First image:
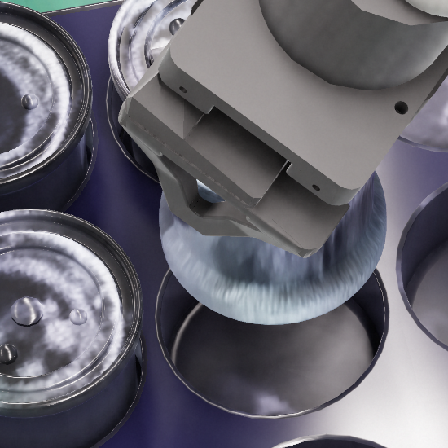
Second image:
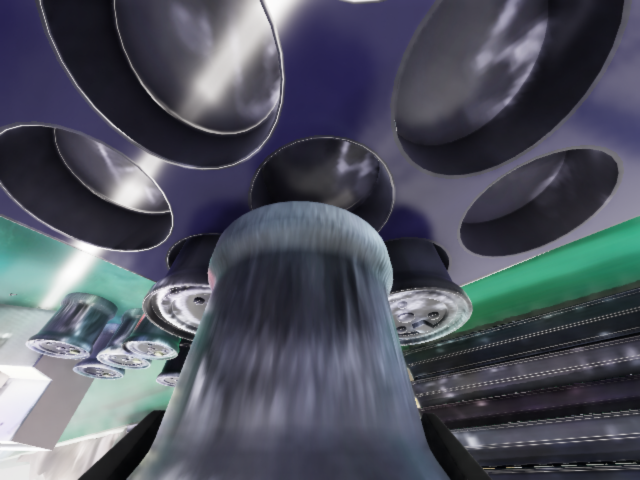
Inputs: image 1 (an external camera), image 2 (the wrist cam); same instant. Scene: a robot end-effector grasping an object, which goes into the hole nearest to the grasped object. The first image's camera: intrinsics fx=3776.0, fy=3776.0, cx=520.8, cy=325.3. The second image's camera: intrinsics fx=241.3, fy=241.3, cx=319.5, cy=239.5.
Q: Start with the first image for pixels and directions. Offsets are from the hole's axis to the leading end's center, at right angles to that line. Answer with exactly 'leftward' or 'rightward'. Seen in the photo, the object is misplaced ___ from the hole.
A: rightward

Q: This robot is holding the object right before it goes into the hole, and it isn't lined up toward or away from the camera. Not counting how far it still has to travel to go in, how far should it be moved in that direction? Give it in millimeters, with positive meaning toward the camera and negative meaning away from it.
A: +9.1 mm

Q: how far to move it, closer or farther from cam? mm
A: closer, 9.1 mm
